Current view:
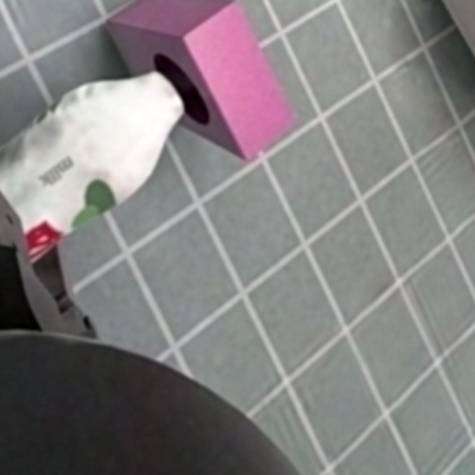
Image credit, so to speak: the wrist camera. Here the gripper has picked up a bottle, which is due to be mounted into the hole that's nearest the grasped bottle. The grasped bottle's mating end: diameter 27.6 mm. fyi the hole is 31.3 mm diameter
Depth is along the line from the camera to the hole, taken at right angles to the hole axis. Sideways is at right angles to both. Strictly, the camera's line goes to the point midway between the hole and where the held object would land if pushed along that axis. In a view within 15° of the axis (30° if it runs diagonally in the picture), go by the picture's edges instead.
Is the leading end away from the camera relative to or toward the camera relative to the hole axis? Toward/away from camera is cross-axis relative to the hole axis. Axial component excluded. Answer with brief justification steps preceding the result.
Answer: Leading end at (169, 91), hole at (180, 89)
Gap along the axis ≈ 6.1 mm
Pushed straight in, it lands at (183, 81)
Its miss has a component of 7.0 px toward the camera
Scale that way ≈ 0.87 px/mm
Offset = 7.0 / 0.87 = 8.0 mm
Answer: toward
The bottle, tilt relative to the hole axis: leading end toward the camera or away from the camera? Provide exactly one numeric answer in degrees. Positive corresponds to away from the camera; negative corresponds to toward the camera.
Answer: -4
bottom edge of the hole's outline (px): (207, 125)
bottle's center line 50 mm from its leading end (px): (48, 179)
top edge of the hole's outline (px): (154, 54)
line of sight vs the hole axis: 72°
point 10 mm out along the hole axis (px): (159, 105)
